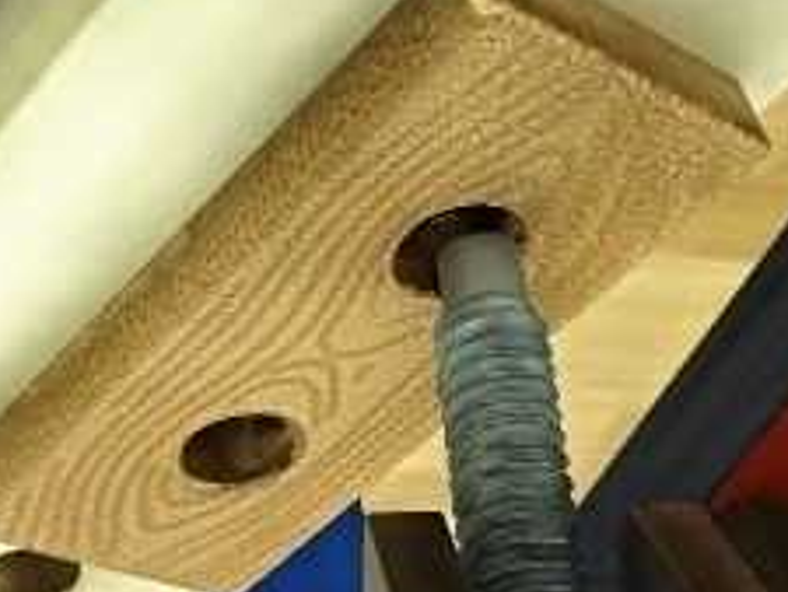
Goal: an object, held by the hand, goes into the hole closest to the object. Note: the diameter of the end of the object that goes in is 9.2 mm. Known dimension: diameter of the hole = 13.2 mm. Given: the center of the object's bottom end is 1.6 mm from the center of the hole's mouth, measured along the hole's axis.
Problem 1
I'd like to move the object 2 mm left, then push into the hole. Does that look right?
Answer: No. Tilt the object's rear end 9.6 degrees right and 3.8 degrees to the near side, pivoting on its leading end. Then make that move, and guide it straight in.
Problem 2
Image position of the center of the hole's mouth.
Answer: (459,253)
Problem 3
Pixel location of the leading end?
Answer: (479,253)
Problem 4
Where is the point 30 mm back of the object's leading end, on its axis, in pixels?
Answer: (516,524)
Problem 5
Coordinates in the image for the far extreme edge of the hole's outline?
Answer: (473,290)
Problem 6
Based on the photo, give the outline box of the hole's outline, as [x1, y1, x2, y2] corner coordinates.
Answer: [395, 207, 523, 296]
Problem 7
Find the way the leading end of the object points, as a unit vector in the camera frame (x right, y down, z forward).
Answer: [-0.05, -0.85, 0.53]
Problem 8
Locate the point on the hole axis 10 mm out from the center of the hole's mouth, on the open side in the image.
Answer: (486,329)
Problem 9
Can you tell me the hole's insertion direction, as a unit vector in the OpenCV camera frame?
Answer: [-0.19, -0.77, 0.61]
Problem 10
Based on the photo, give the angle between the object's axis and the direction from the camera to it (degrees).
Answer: 55.9 degrees
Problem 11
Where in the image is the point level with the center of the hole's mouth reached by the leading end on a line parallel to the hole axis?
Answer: (475,242)
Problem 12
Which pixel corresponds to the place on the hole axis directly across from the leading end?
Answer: (463,264)
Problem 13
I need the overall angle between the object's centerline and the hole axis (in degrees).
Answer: 10.3 degrees
